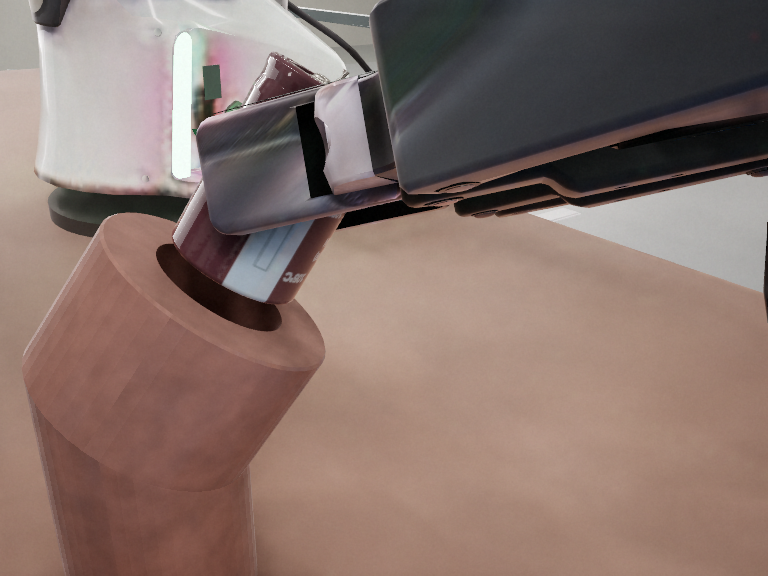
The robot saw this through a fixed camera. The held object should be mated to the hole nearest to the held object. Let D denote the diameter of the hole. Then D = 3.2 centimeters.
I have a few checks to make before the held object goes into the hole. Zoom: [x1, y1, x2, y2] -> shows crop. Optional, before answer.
[20, 0, 430, 410]
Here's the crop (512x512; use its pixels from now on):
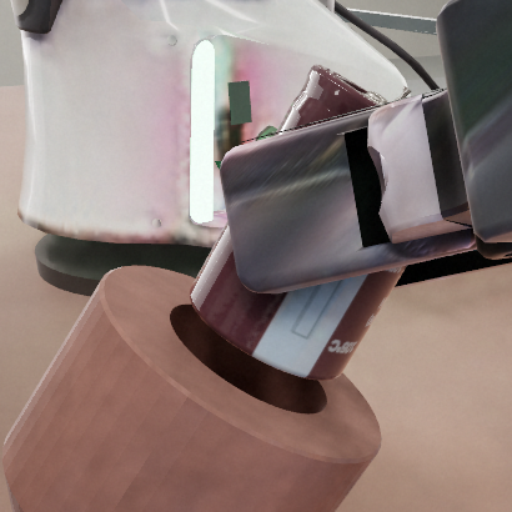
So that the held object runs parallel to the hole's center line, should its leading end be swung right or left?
Left
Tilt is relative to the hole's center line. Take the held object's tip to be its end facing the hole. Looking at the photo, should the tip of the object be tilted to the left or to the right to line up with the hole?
To the left.
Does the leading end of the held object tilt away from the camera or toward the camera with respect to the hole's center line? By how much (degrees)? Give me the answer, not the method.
Toward, 1°
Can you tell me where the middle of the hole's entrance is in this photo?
[251, 357]
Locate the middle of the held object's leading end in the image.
[265, 334]
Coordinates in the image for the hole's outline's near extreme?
[232, 385]
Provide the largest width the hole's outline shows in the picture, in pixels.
181 px
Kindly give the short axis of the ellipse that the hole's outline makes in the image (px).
61 px
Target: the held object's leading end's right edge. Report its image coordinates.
[339, 376]
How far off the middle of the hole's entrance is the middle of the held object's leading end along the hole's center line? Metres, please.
0.0051 m
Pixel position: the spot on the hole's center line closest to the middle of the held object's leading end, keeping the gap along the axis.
[266, 335]
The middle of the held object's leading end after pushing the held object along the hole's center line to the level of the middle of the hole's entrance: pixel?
[250, 357]
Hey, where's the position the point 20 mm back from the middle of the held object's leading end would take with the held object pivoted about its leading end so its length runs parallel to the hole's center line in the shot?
[326, 243]
